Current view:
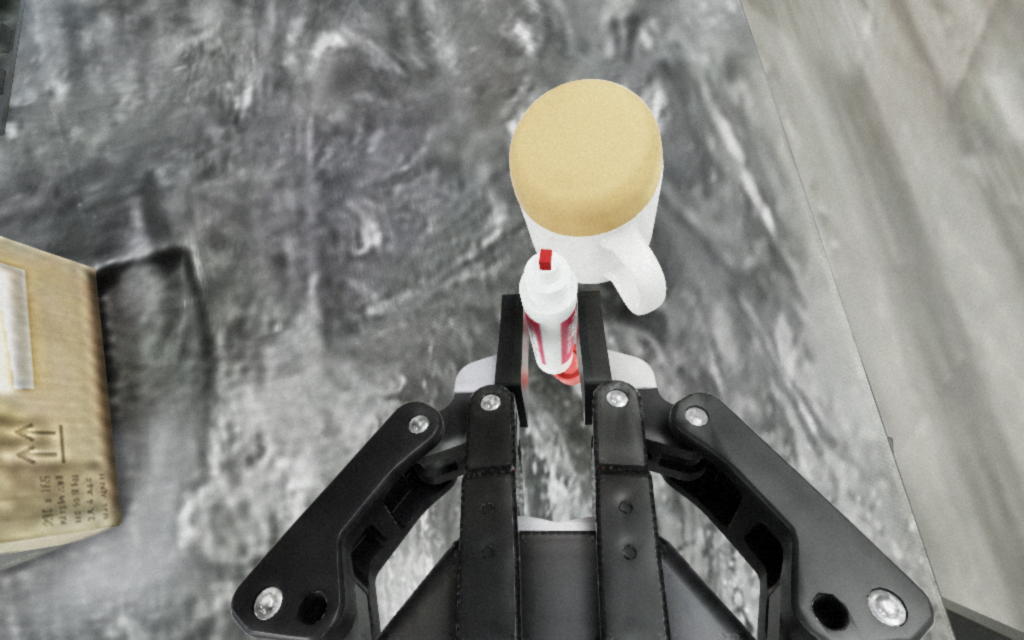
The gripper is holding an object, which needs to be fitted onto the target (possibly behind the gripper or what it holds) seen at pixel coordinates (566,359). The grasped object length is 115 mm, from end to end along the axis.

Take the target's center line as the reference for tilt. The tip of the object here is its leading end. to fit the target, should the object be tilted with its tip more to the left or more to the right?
right
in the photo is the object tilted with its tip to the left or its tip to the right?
left
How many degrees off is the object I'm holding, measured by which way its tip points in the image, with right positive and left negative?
-5°
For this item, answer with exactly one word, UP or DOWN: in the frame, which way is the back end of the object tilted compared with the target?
UP
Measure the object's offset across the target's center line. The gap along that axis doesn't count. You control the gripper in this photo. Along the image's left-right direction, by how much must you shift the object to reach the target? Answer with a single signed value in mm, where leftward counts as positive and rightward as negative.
-5.7 mm
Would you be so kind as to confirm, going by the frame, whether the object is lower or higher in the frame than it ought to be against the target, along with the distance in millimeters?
Higher, 1.5 mm
